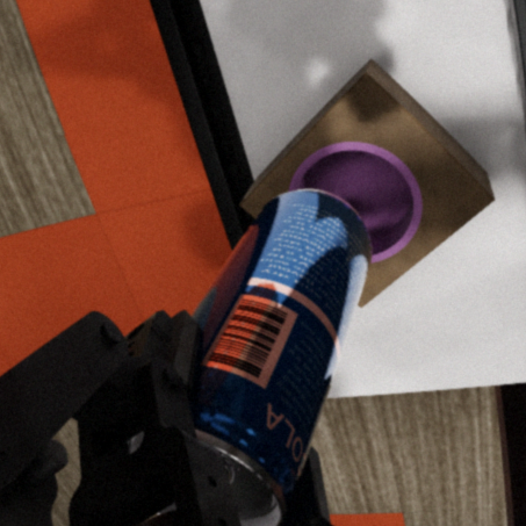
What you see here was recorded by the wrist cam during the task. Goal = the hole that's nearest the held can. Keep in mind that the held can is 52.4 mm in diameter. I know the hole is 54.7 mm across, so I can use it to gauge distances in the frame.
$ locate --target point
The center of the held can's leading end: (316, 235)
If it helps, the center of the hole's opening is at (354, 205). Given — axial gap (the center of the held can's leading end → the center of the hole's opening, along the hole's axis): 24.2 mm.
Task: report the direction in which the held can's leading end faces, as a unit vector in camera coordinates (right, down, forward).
[0.27, -0.63, 0.73]

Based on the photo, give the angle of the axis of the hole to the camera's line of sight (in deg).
25.1 degrees

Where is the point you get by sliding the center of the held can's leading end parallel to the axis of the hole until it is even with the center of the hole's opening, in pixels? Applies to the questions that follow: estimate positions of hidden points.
(323, 212)

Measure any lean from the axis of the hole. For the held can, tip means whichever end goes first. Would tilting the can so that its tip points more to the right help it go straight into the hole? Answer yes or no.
no

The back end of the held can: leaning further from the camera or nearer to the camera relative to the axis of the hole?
Further

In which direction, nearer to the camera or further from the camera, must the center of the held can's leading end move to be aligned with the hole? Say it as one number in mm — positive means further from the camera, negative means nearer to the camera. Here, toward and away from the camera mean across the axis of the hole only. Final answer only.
-7.5

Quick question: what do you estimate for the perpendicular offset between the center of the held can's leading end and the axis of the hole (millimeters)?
15.0 mm
